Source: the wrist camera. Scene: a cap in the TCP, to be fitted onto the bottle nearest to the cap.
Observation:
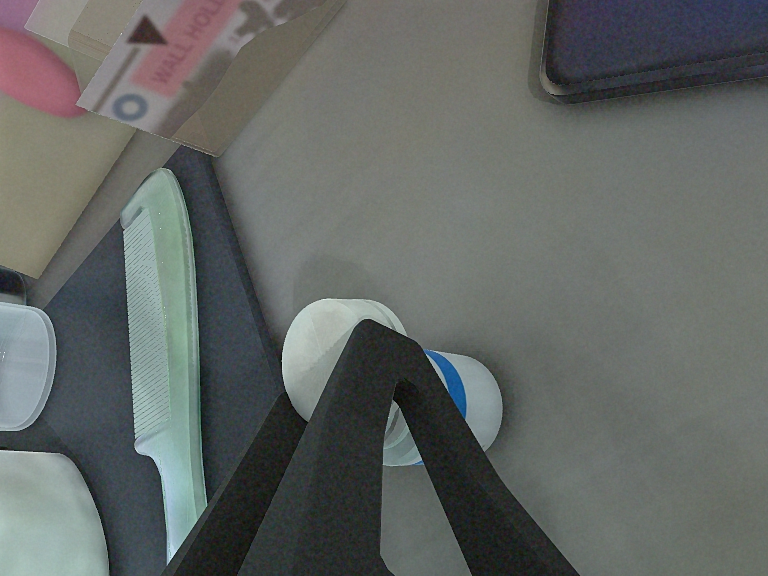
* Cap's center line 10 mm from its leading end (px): (330, 363)
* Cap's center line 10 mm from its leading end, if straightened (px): (330, 358)
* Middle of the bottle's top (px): (364, 403)

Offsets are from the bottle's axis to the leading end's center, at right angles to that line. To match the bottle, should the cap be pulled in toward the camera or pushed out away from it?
Pushed out

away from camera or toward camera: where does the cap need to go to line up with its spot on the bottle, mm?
away from camera, 7 mm
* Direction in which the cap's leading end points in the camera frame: [0.65, 0.06, 0.76]
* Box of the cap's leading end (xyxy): [319, 299, 411, 425]
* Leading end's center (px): (362, 362)

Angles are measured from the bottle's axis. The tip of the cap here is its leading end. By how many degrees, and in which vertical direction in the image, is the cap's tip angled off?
6° up

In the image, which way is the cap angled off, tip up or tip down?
Tip up
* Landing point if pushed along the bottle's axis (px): (389, 365)

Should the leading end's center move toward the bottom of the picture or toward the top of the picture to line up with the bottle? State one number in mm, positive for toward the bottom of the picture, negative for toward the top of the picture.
9

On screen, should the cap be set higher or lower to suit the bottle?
lower
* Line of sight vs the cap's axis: 42°
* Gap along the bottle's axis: 9 mm
